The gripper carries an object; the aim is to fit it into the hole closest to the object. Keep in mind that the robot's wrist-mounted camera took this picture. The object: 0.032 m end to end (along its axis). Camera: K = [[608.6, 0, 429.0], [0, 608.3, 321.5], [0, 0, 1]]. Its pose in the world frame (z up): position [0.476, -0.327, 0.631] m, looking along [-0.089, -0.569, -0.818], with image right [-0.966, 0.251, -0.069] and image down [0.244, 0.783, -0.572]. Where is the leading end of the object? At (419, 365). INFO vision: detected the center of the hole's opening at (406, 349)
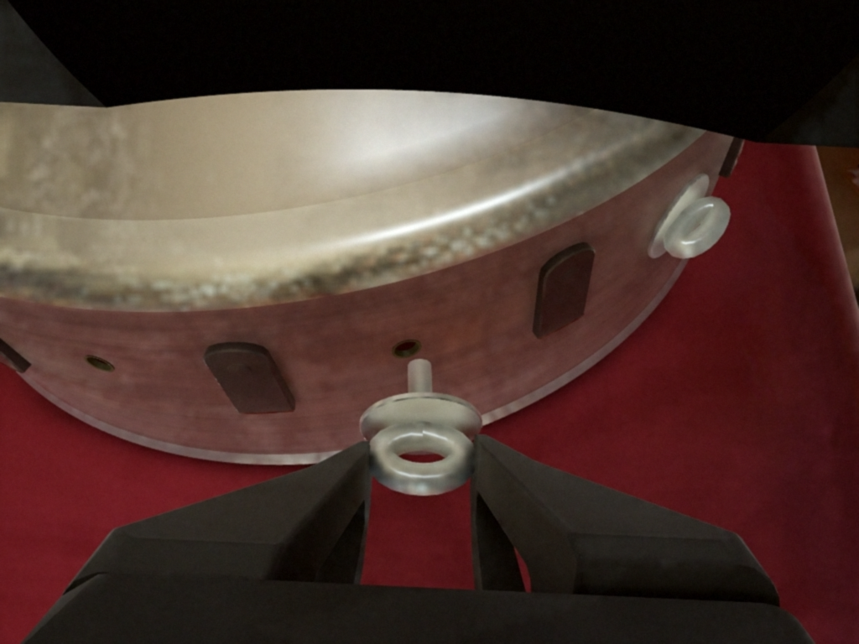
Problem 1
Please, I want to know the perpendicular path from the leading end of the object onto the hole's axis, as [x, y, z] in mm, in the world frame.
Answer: [1.5, 0.0, -7.9]

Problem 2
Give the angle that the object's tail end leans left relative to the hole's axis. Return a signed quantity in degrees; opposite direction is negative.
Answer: 12.5

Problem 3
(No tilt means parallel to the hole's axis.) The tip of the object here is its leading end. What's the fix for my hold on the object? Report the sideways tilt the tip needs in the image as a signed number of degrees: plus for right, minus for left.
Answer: -12.5°

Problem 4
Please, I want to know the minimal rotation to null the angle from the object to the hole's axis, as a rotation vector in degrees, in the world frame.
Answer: [-2, 0, 13]

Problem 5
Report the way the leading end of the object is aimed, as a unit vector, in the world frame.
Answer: [-0.22, -0.98, -0.04]

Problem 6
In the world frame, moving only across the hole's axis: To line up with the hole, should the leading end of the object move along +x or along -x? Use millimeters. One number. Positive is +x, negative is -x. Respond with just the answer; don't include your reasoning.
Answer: 1

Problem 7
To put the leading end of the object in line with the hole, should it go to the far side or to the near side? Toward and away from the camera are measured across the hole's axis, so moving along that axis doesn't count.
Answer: far side

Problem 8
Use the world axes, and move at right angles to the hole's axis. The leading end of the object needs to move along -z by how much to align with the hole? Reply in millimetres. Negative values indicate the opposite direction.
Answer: 8

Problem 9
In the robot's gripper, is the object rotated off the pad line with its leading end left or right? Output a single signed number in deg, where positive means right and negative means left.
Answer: -3.7

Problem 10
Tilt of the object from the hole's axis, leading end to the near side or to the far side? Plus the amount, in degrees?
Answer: 3.1 deg to the far side
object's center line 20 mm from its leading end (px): (421, 442)
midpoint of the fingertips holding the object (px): (421, 464)
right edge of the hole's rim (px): (418, 346)
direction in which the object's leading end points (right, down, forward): [-0.03, -0.80, 0.60]
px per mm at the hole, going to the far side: 2.1
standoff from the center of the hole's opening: 10 mm
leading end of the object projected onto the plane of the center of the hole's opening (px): (409, 331)
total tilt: 12.8 deg
